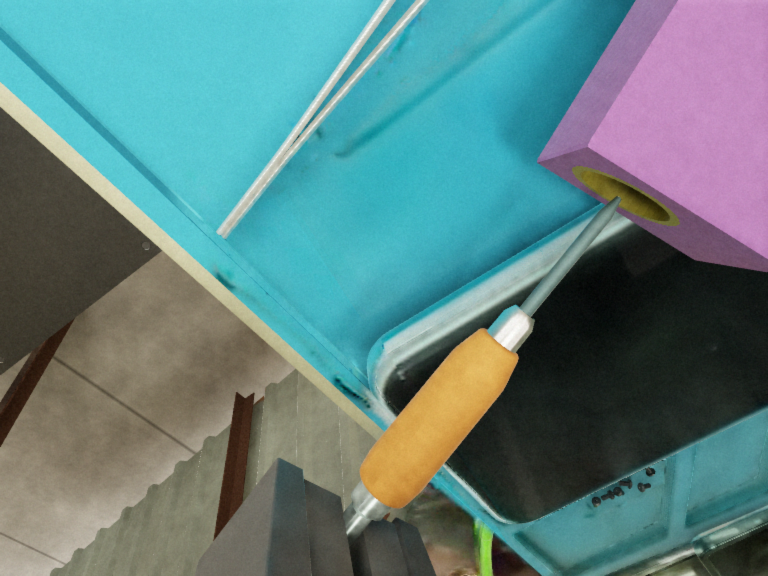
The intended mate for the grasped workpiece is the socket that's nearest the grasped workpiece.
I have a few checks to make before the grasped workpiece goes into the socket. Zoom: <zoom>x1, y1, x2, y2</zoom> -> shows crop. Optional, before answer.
<zoom>418, 20, 768, 370</zoom>
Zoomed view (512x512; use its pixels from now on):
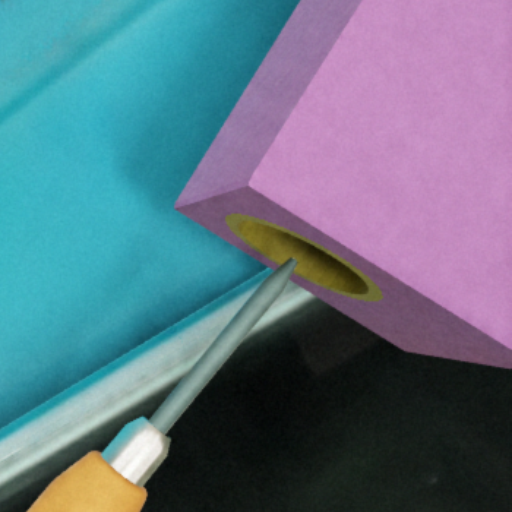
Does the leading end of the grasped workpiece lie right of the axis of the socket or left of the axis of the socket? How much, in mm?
0 mm
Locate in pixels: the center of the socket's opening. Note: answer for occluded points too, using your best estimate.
(301, 258)
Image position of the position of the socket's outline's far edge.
(293, 270)
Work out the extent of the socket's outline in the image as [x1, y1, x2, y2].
[237, 221, 368, 294]
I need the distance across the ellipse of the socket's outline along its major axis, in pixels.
147 px
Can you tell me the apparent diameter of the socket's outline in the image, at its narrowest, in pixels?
31 px
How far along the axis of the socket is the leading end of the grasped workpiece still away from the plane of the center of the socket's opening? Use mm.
0 mm
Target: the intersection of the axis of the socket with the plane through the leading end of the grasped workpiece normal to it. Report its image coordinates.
(299, 260)
